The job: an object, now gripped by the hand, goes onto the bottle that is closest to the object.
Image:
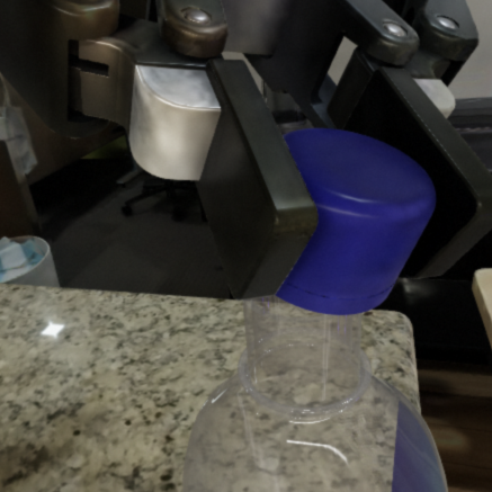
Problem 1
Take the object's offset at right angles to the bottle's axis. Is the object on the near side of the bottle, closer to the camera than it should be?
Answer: Yes
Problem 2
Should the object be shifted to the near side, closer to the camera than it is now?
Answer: No
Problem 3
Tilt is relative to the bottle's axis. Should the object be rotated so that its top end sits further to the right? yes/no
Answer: no
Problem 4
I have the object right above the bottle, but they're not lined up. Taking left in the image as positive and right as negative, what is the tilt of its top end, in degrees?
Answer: -16°
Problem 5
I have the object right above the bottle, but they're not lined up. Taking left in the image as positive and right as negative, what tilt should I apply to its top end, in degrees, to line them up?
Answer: 16°
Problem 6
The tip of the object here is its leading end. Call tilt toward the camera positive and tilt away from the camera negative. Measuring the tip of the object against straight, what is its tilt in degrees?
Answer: -11°
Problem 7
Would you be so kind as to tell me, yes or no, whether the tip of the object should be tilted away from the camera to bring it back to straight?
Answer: No
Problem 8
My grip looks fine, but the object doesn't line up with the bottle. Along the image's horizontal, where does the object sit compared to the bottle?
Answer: To the right of it.
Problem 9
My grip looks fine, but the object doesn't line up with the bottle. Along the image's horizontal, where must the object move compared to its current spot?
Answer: To the left of it.
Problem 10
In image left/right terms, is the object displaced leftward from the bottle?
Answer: No
